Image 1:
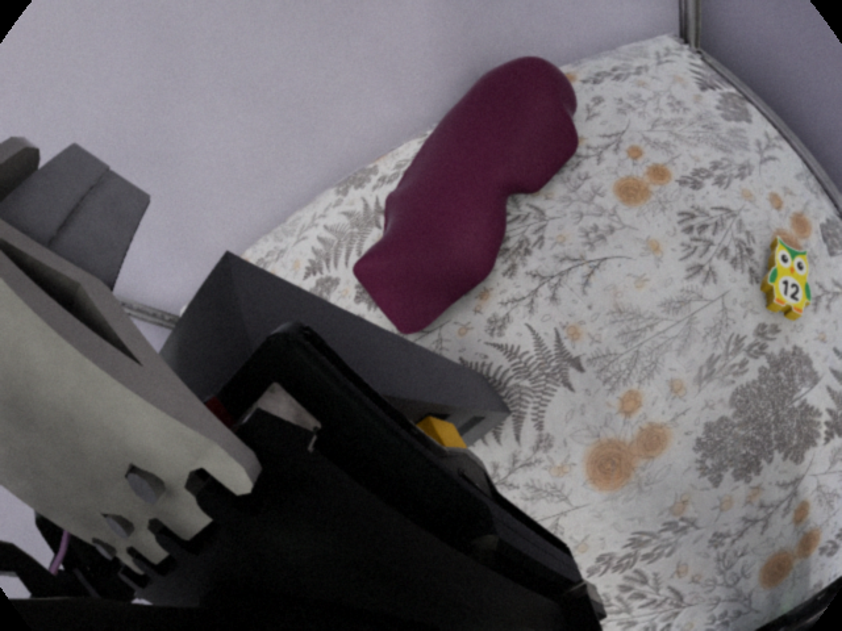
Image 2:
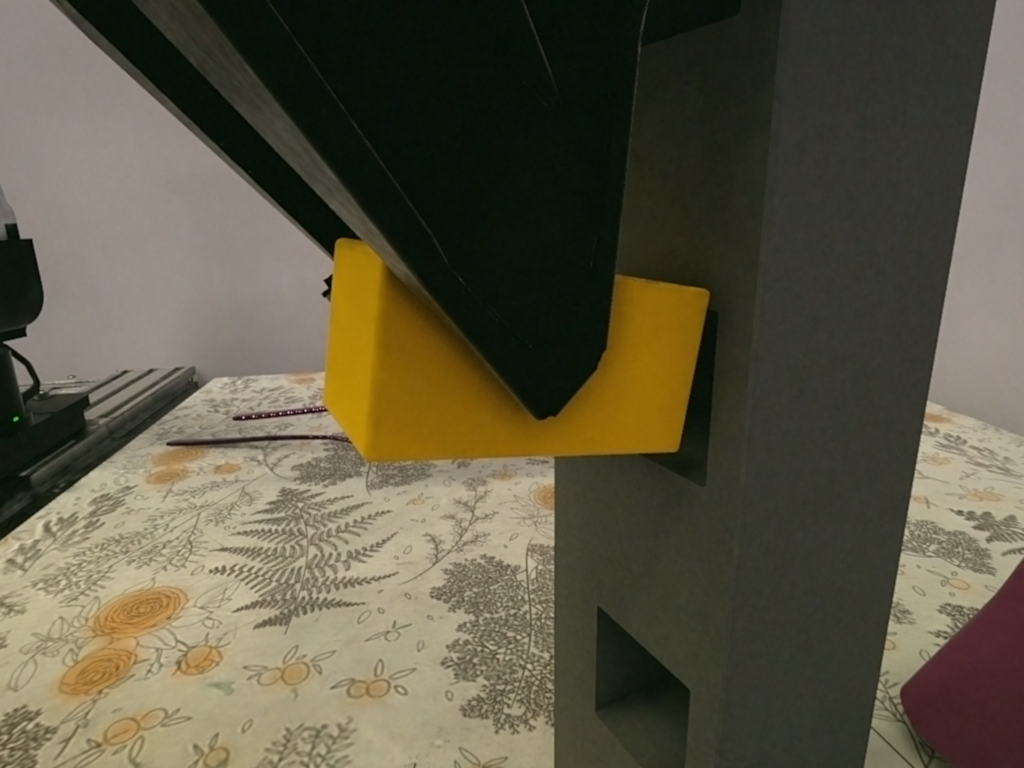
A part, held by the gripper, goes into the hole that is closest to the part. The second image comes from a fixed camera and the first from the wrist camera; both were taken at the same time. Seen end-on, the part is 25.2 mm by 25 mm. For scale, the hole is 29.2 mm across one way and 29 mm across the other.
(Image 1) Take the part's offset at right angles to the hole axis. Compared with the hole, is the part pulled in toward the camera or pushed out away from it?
Pulled in

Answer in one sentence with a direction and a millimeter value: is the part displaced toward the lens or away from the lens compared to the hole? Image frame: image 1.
It is displaced 6.1 mm toward the lens.

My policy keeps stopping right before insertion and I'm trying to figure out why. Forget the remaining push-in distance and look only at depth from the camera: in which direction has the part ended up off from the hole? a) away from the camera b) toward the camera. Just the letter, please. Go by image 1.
b

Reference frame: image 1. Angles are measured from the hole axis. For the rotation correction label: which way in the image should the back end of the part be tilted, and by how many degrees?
Right, 4°

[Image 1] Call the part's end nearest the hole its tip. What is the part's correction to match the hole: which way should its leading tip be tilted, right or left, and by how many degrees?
Left, 4 degrees

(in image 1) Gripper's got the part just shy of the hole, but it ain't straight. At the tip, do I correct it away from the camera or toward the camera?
Toward

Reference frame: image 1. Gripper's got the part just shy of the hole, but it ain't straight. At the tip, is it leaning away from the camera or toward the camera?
Away

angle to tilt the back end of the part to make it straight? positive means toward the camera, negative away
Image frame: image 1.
-9°
